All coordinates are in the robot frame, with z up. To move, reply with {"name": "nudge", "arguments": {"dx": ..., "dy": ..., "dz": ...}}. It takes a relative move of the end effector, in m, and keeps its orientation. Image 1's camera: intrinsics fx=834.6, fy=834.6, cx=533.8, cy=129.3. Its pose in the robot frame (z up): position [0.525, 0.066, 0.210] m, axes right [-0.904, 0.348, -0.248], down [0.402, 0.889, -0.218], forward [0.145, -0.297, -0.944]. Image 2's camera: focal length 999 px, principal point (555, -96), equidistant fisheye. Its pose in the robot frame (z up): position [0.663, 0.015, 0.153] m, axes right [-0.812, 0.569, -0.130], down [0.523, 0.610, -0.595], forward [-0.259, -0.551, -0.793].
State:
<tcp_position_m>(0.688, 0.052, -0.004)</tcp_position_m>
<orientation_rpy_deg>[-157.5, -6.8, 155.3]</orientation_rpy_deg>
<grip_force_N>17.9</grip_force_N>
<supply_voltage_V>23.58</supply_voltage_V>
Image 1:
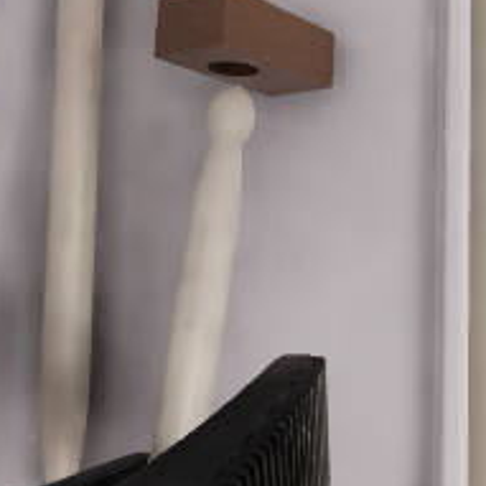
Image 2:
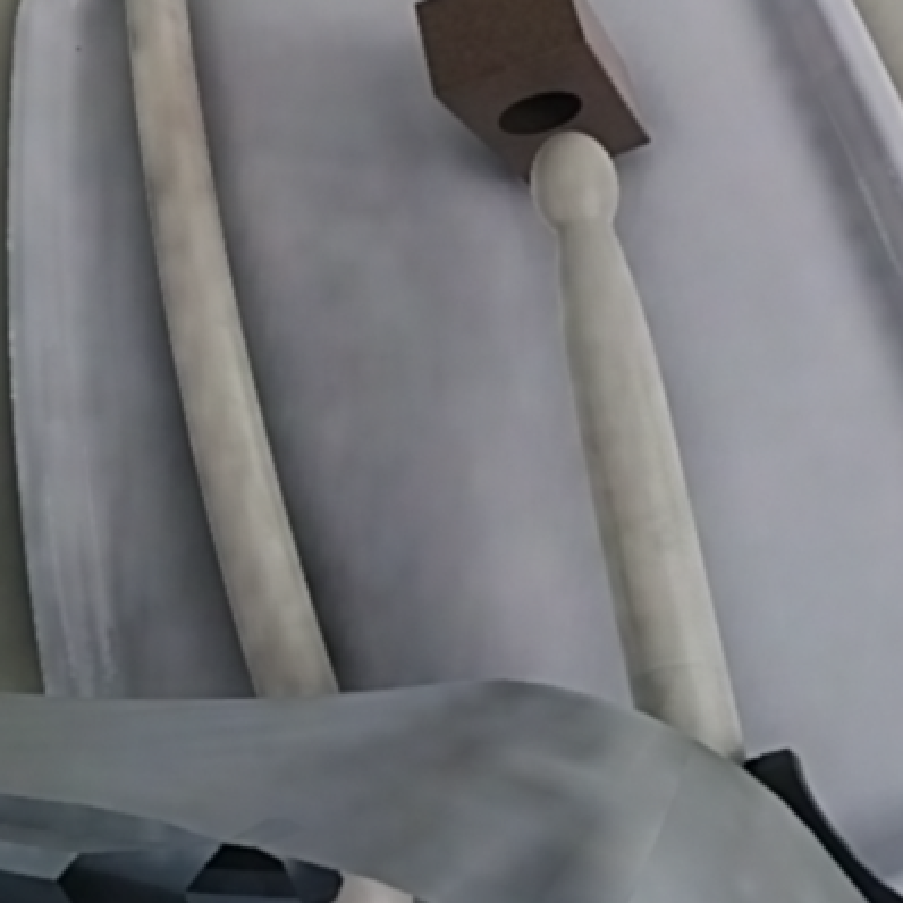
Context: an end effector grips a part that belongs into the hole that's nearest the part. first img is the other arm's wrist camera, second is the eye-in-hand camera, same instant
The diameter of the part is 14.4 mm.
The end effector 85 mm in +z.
{"name": "nudge", "arguments": {"dx": 0.000, "dy": 0.000, "dz": 0.085}}
